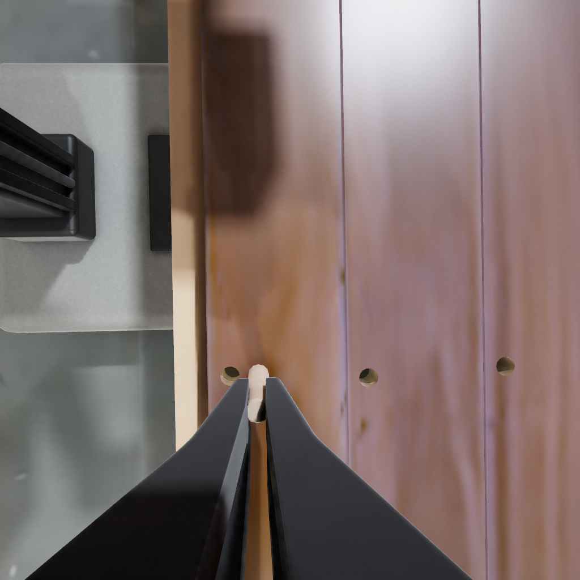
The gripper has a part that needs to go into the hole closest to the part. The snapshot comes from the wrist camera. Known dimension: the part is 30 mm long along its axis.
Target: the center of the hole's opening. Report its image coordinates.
[230, 376]
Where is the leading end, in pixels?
[258, 373]
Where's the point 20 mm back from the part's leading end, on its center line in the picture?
[257, 396]
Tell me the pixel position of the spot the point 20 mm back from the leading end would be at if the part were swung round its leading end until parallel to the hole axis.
[256, 389]
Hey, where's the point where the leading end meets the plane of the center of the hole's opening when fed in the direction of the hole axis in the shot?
[258, 371]
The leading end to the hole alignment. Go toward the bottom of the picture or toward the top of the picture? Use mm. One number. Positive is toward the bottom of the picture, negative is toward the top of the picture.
1
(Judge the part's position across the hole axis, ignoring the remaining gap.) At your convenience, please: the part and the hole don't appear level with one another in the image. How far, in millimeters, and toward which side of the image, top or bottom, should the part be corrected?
Toward the bottom, 1 mm
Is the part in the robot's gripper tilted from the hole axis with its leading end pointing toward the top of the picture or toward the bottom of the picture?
Up
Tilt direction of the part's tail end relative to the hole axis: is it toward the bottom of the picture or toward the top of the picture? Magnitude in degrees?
5° down
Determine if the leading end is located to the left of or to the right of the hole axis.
Right
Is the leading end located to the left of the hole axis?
No
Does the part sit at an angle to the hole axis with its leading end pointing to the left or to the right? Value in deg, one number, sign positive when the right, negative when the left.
-1
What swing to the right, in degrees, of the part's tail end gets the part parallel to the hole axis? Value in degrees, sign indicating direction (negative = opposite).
-1
